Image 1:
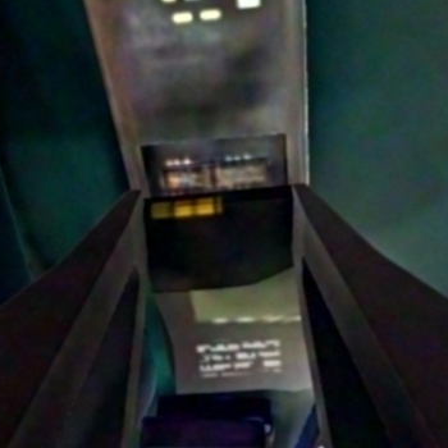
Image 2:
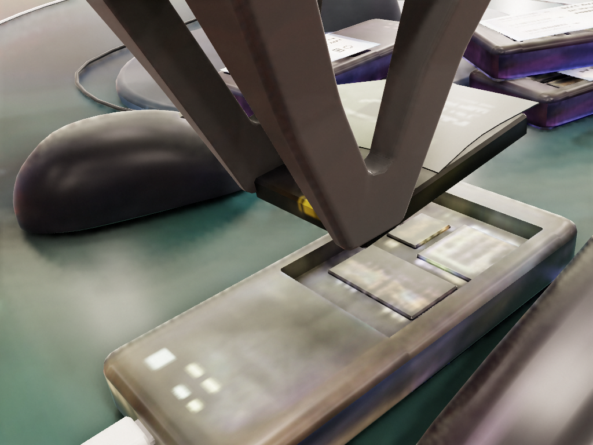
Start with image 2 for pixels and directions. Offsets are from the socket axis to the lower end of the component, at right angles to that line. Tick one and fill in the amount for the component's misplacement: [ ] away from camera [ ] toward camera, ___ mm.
Toward camera, 2.8 mm
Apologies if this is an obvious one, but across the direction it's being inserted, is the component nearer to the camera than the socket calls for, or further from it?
nearer
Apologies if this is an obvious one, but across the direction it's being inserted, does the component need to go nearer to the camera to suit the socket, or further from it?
further
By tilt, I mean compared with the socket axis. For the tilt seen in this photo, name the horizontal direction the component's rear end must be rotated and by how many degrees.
Right, 4°
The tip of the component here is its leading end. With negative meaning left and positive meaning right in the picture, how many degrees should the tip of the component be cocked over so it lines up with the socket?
-4°
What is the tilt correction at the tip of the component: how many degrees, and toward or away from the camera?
4° toward the camera
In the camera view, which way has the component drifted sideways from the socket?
To the left
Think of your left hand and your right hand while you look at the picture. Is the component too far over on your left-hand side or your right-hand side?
It's too far over on the left-hand side.
